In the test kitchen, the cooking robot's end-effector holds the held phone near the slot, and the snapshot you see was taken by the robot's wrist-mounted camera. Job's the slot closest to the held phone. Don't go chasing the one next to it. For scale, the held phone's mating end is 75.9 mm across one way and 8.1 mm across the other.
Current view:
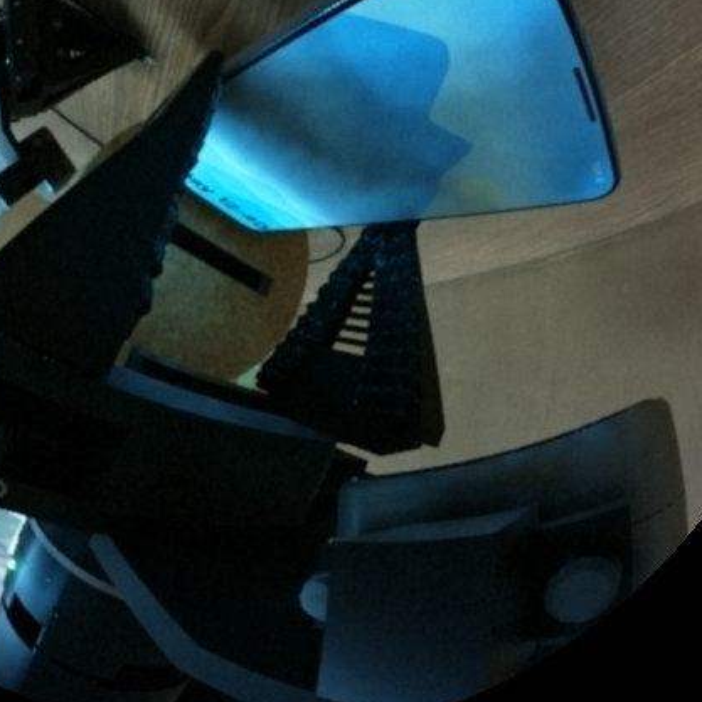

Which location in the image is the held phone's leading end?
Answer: (197, 184)
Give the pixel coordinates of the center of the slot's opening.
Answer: (205, 251)
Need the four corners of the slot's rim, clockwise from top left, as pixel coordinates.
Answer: (147, 203), (263, 275), (257, 290), (138, 220)
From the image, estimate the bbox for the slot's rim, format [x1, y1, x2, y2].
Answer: [138, 203, 263, 290]
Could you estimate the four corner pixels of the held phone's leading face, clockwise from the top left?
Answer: (142, 136), (253, 213), (247, 227), (133, 150)
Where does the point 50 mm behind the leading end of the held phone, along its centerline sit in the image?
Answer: (260, 167)
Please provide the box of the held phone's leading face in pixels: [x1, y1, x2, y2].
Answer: [133, 136, 253, 227]
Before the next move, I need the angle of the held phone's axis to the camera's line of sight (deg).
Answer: 28°
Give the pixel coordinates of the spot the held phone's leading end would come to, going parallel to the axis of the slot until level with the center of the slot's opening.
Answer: (180, 189)
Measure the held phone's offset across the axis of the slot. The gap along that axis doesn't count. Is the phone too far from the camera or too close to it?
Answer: Too close to the camera, by 9.4 mm.
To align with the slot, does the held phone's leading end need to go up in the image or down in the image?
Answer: down
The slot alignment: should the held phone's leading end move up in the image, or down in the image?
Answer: down
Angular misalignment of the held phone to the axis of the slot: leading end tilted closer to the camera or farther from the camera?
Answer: farther
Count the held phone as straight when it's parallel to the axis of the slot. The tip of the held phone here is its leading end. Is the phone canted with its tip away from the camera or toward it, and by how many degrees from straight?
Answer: Tip away from the camera, 2°
